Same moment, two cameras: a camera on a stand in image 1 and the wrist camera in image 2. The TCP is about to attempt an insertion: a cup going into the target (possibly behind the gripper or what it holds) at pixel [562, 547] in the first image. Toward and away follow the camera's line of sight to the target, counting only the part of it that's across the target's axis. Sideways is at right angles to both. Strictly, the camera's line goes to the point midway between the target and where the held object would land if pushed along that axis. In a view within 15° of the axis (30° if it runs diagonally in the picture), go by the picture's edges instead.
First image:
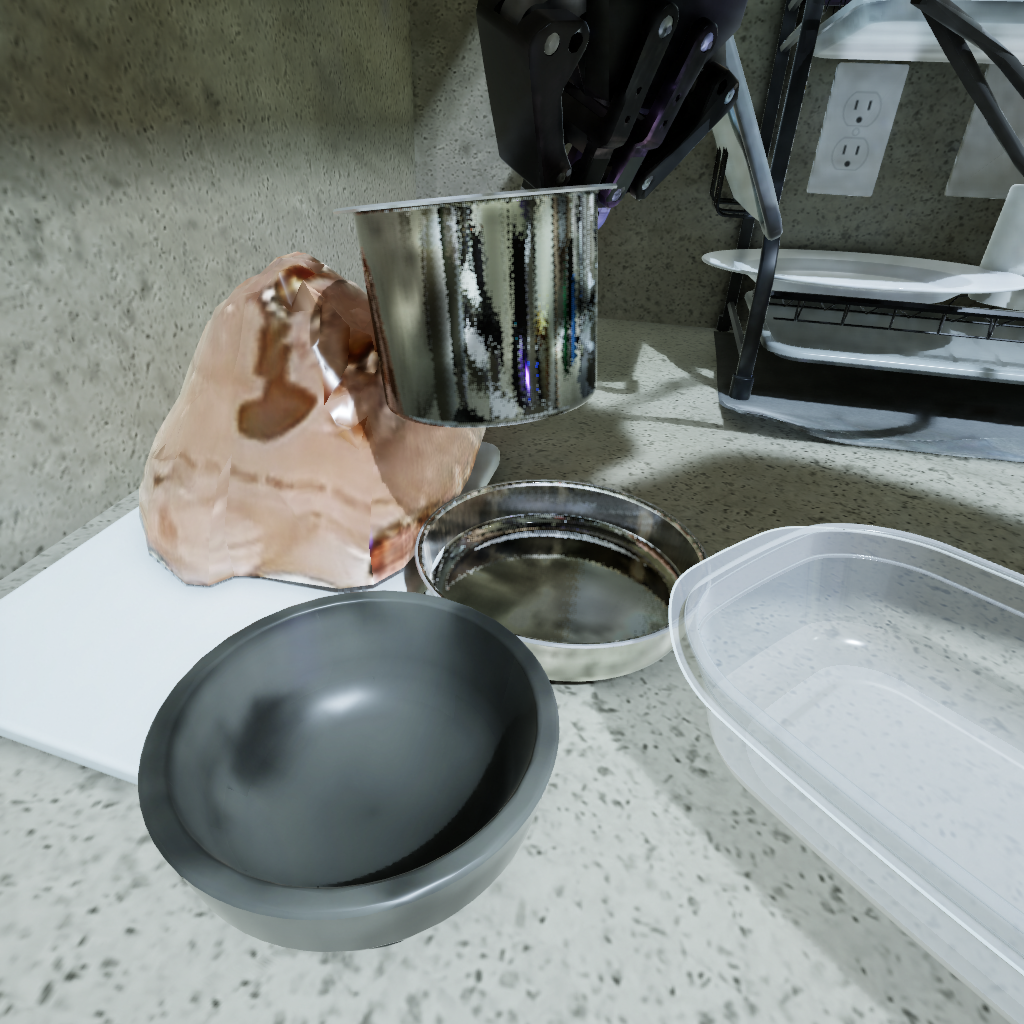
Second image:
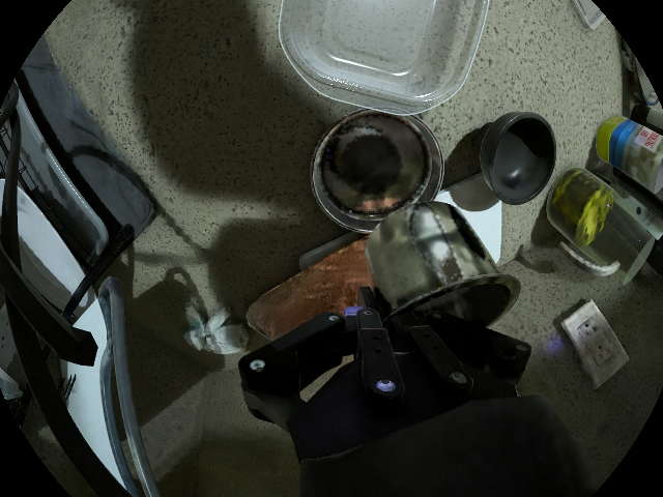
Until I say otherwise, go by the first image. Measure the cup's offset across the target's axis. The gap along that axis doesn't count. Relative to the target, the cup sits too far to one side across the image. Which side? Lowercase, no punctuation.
left

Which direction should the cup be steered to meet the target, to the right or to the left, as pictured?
It should be steered to the right.

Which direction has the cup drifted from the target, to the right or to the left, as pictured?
It has drifted to the left.

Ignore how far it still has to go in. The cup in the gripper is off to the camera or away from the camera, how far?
Away from the camera, 4.3 mm.

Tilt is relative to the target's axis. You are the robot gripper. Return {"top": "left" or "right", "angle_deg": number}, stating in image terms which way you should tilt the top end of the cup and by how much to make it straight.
{"top": "right", "angle_deg": 6}

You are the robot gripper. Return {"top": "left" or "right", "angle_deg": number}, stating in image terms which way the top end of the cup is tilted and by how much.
{"top": "left", "angle_deg": 6}

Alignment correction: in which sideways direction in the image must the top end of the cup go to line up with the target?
Right

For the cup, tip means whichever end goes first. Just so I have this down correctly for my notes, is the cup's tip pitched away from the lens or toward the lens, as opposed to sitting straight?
Toward

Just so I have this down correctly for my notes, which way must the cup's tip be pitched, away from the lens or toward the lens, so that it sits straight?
Away

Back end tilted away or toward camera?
away
